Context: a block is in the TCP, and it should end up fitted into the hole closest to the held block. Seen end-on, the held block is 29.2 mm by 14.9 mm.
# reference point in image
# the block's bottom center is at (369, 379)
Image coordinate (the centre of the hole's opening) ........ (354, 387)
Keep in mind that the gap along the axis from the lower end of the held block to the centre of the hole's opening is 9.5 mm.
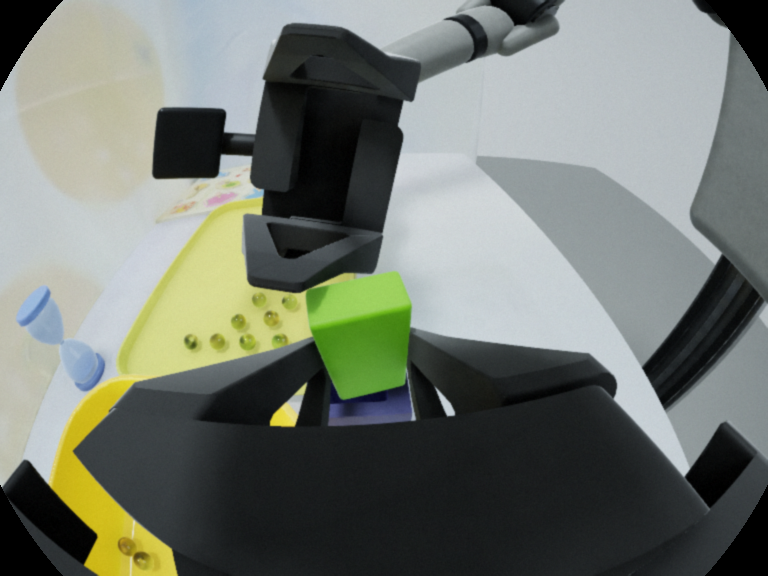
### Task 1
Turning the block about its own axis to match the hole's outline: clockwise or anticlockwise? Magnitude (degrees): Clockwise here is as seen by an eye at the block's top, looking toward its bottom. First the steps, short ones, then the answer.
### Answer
Across its bottom, its midline runs from (337, 386) to (401, 371)
Matched to the hole, that would run from (337, 381) to (402, 376)
So it's rolled about 10° anticlockwise
Final answer: 10 degrees clockwise
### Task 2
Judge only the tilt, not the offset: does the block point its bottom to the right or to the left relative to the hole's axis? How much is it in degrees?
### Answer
2 degrees right
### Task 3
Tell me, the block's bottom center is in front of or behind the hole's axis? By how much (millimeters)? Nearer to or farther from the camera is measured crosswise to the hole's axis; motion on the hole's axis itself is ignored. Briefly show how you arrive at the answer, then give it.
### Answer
Bottom at (369, 379), hole at (354, 387)
Gap along the axis ≈ 9.5 mm
Pushed straight in, it lands at (370, 389)
Its miss has a component of 4.6 px toward the viewer
Scale that way ≈ 1.83 px/mm
Offset = 4.6 / 1.83 = 2.5 mm
Final answer: 2.5 mm in front
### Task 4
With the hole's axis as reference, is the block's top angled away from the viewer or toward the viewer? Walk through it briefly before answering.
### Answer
If it were straight, the block would be seen about 31° from end-on
It's seen about 24° from end-on
Its top leans 31 - 24 = 7° toward the viewer, so its bottom points away from the viewer
Final answer: Toward
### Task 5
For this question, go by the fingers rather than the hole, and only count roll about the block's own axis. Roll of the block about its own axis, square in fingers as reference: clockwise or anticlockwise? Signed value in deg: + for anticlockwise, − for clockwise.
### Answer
10
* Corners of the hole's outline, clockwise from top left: (322, 373), (385, 370), (388, 400), (320, 404)
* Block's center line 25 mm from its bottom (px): (365, 352)
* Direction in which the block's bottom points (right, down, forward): [0.02, 0.65, 0.76]
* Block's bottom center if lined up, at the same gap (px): (352, 377)
